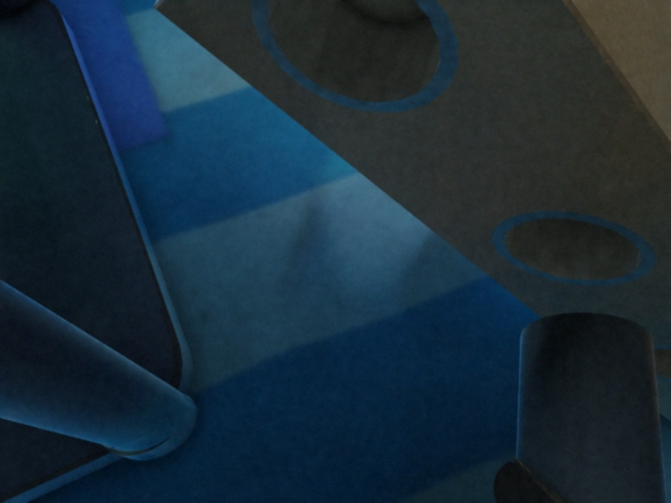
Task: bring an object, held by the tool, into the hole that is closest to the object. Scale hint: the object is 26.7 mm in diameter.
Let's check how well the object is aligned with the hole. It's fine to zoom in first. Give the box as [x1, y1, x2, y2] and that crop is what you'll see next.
[321, 153, 671, 503]
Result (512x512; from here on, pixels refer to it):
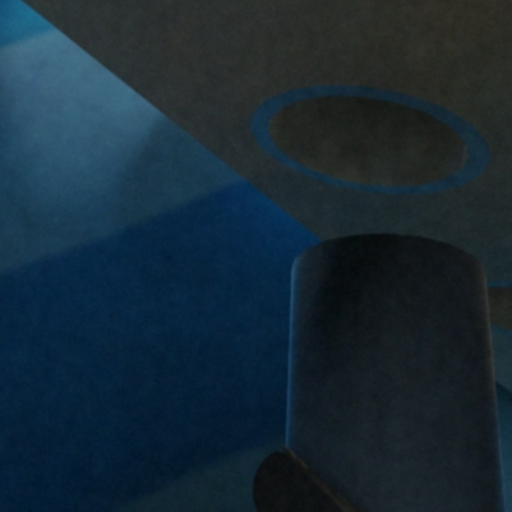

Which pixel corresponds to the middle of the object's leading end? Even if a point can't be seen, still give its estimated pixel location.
(385, 274)

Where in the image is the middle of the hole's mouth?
(363, 144)

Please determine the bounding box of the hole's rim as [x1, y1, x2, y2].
[269, 95, 468, 186]

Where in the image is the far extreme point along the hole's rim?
(358, 183)

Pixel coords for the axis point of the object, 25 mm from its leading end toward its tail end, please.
(389, 442)

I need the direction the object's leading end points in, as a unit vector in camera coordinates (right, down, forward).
[0.19, -0.84, 0.50]

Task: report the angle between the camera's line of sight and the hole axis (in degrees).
63.0°

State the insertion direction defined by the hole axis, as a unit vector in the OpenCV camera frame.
[0.31, -0.88, 0.37]

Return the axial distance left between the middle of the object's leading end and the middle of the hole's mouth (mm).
18 mm

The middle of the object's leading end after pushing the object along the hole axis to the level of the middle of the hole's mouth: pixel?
(403, 166)

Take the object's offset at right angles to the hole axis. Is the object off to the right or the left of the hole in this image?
The right

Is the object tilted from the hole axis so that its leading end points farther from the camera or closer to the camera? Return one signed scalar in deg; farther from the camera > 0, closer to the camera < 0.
+5.7

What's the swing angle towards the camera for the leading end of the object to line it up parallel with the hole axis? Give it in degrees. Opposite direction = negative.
+5.7

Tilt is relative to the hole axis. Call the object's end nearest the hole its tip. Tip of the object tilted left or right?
Left

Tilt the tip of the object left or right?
Right

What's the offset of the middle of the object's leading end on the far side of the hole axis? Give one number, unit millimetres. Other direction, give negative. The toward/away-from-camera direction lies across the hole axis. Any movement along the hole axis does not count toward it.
+5

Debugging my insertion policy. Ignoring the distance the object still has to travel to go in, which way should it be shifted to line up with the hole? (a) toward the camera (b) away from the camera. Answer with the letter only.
a

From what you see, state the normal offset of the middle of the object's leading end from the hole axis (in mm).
8 mm
